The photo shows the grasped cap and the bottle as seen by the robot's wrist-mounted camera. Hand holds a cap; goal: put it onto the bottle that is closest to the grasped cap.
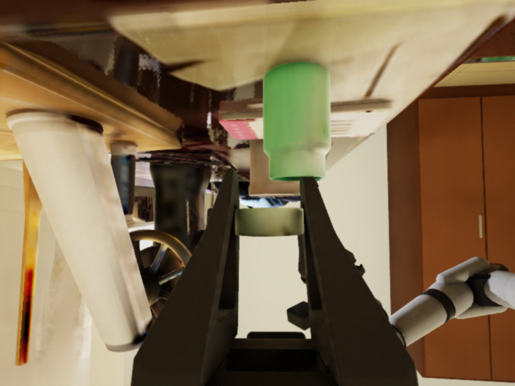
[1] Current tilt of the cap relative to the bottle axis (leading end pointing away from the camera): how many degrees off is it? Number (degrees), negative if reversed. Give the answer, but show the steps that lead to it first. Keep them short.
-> If it were straight, the cap would be seen about 91° from end-on
It's seen about 89° from end-on
Its back end leans 91 - 89 = 2° towards the camera, so its leading end points away from the camera
Final answer: 2
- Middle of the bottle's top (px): [296, 179]
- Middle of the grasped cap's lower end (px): [269, 208]
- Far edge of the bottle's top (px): [295, 181]
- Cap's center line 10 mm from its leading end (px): [269, 231]
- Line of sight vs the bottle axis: 85°
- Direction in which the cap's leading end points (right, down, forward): [-0.02, -1.00, 0.08]
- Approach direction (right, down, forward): [0.00, -1.00, 0.04]
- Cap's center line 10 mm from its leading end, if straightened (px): [269, 231]
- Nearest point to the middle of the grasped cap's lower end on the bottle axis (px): [297, 208]
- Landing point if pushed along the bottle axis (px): [268, 178]
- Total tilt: 3°
